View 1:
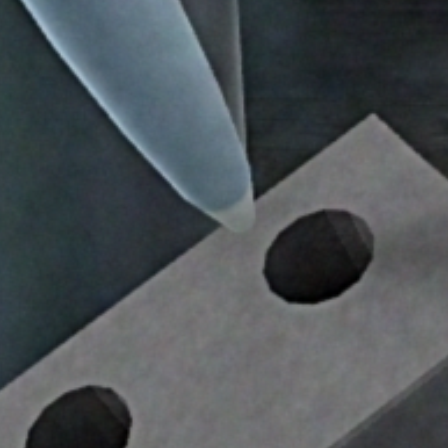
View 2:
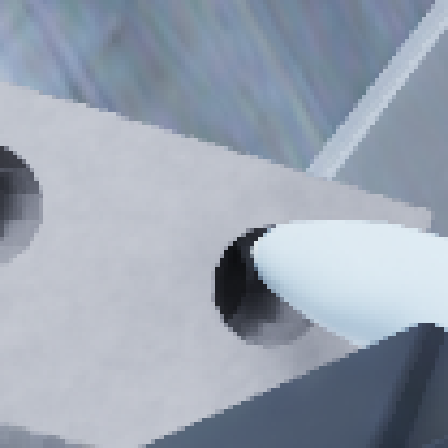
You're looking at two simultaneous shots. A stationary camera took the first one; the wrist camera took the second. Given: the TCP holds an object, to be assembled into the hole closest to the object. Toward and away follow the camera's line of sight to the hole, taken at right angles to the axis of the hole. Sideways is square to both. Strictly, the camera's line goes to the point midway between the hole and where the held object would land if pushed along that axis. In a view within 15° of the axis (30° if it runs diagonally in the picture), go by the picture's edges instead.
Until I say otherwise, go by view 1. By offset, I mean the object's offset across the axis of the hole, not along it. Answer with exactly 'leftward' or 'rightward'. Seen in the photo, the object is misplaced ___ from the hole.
leftward
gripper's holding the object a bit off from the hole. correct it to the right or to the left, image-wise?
to the right
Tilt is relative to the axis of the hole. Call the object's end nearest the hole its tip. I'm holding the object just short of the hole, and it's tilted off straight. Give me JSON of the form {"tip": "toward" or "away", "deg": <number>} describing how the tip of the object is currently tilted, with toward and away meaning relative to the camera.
{"tip": "away", "deg": 4}
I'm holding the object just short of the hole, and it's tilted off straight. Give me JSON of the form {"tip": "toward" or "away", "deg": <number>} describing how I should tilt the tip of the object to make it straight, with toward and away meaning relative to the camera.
{"tip": "toward", "deg": 4}
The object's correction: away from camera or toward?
Toward the camera.
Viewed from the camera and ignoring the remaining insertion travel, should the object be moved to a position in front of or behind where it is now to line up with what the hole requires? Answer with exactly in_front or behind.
in_front
